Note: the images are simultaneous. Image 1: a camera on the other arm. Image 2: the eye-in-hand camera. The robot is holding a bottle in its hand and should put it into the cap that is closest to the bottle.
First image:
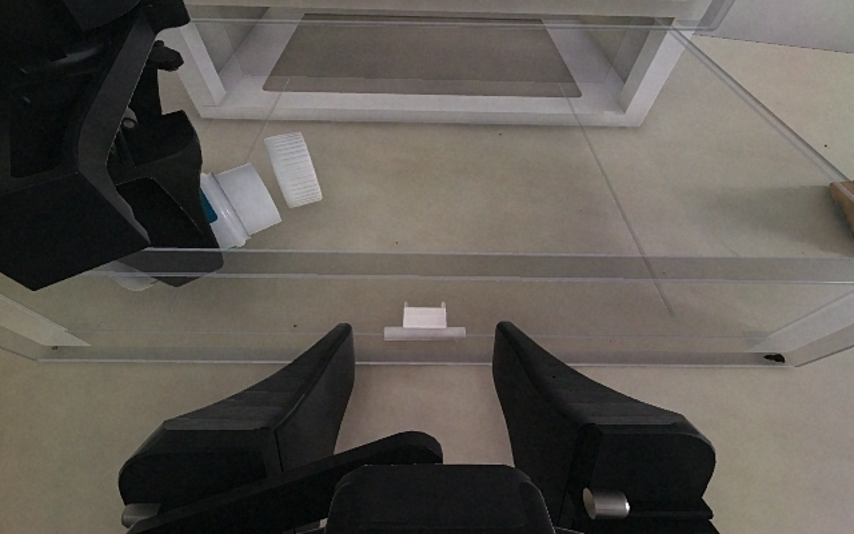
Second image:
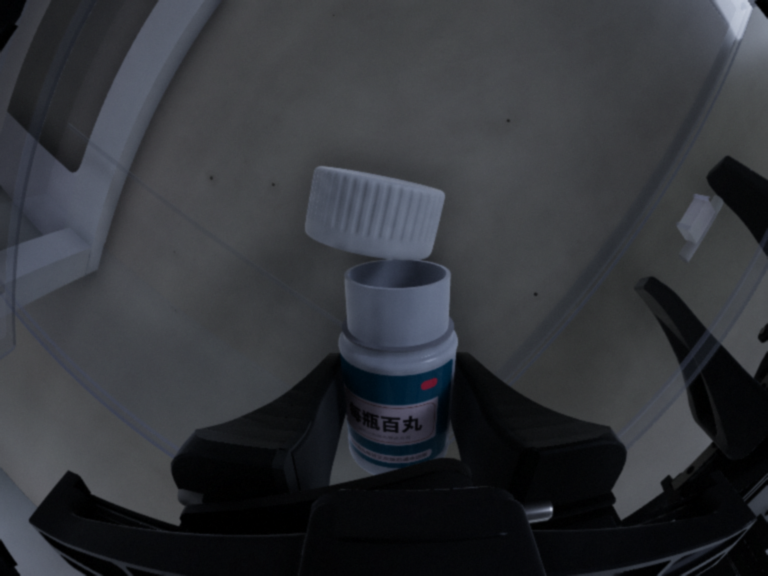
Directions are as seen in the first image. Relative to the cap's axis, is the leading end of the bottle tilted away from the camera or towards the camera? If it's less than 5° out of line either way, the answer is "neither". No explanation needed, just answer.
Away
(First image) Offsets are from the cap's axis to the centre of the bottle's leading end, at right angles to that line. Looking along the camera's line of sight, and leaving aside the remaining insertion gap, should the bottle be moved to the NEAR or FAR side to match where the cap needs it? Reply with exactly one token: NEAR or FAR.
FAR
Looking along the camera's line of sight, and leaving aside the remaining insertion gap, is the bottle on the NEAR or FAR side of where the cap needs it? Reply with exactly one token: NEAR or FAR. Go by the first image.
NEAR
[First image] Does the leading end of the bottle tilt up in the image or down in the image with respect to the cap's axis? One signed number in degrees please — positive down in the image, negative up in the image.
-8
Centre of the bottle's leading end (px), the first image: [265, 193]
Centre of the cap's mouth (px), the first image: [277, 174]
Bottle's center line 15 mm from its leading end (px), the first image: [235, 205]
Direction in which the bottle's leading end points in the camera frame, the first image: [0.80, -0.47, 0.37]
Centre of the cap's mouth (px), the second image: [368, 239]
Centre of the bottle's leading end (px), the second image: [397, 272]
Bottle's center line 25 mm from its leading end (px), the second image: [398, 347]
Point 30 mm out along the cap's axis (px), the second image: [350, 333]
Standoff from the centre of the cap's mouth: 0.0080 m
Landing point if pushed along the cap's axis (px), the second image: [403, 245]
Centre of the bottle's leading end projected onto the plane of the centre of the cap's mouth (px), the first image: [282, 189]
